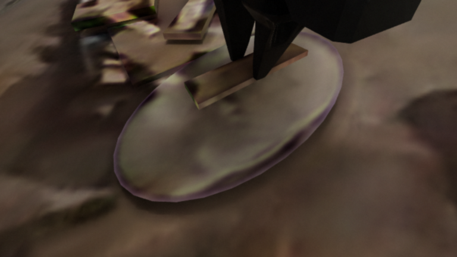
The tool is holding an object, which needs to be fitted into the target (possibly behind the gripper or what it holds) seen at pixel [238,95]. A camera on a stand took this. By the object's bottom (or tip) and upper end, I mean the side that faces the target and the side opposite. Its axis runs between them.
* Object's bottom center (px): [247, 71]
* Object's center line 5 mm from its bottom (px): [247, 66]
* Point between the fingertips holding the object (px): [249, 69]
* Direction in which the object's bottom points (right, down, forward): [0.04, 0.67, 0.74]
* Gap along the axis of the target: 21 mm
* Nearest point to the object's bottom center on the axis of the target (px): [236, 78]
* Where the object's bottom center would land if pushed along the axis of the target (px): [247, 89]
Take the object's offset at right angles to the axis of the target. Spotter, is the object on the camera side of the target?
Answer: No
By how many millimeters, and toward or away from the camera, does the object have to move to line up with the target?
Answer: 7 mm toward the camera.
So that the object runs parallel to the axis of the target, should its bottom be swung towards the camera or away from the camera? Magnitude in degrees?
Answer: Away, 2°
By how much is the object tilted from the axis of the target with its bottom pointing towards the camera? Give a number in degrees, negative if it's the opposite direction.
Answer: +2
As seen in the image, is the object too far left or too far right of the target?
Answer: Too far right
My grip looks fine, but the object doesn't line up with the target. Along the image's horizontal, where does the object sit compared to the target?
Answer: To the right of it.
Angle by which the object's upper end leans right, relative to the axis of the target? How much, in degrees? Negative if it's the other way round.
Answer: +3
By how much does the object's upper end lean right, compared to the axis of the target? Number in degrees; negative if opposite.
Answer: +3
